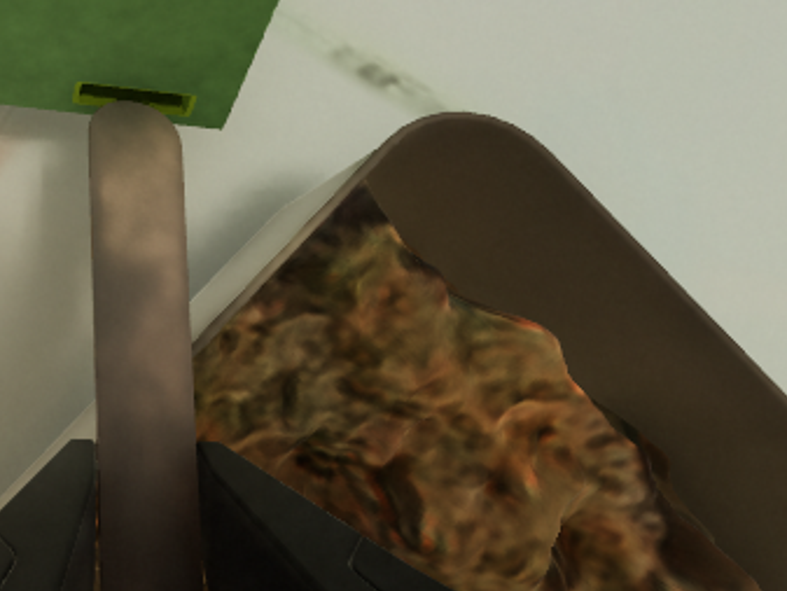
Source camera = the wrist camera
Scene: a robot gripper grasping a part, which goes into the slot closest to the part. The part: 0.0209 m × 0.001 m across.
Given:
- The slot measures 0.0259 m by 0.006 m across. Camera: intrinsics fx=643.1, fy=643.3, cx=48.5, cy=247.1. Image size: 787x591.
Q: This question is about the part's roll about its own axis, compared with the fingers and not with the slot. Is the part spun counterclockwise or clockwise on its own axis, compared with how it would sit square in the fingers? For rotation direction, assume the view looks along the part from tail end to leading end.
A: clockwise
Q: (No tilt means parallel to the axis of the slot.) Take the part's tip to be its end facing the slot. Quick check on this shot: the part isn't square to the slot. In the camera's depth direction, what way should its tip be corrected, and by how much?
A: Away from the camera, 2°
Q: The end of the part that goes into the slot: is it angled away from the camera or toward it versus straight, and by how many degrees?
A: Toward the camera, 2°
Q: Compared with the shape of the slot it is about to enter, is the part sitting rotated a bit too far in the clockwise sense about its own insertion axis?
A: Yes
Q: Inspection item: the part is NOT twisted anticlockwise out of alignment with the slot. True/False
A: True
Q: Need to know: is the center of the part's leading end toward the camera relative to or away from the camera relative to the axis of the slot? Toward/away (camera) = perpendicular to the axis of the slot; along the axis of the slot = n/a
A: toward
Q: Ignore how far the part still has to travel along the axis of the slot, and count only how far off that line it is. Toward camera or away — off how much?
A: 3.7 mm toward the camera.
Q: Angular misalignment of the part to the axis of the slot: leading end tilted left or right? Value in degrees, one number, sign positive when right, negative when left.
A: 0
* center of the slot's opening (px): (134, 99)
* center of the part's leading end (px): (134, 102)
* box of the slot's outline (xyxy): [77, 83, 191, 115]
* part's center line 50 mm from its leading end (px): (141, 296)
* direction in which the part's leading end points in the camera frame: [0.05, -0.83, 0.55]
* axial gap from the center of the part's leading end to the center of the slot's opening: 0.54 cm
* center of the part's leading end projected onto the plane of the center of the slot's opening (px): (133, 87)
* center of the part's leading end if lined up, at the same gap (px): (134, 115)
